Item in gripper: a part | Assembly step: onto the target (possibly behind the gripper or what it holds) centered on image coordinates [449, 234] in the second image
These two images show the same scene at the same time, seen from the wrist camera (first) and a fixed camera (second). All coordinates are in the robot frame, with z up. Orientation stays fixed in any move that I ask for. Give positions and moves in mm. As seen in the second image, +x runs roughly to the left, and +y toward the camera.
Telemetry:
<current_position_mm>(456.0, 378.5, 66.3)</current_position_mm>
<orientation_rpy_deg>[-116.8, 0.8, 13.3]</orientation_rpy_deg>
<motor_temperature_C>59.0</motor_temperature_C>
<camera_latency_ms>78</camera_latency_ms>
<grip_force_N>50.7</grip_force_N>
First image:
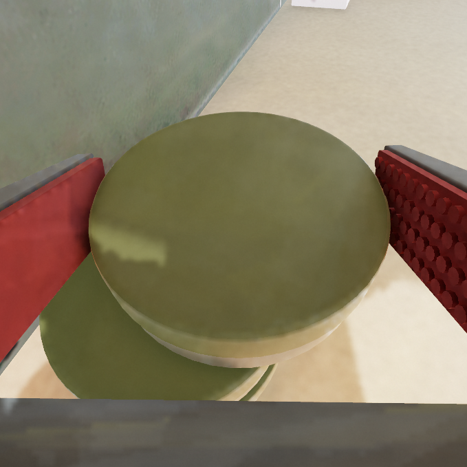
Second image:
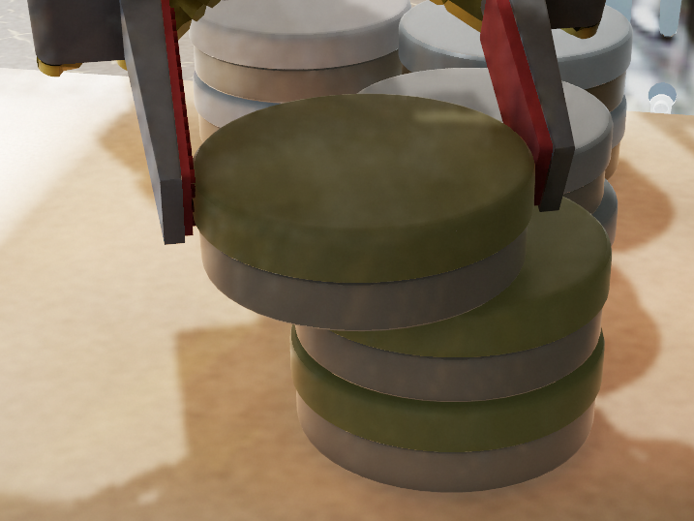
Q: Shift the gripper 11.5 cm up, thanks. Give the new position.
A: (456.0, 378.5, 181.3)
